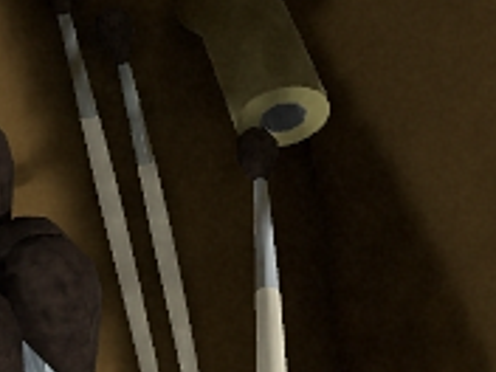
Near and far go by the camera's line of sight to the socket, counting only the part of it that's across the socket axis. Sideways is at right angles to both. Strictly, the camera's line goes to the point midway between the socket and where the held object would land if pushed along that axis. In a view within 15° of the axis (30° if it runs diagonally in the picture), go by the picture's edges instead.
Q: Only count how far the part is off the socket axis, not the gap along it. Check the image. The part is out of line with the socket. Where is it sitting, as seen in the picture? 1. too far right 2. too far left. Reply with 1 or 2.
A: 2

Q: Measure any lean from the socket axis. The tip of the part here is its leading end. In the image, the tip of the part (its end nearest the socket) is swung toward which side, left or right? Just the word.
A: right

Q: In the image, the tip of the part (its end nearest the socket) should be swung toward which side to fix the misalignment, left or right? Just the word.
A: left

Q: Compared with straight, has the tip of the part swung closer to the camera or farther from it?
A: farther

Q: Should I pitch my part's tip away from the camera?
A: No.
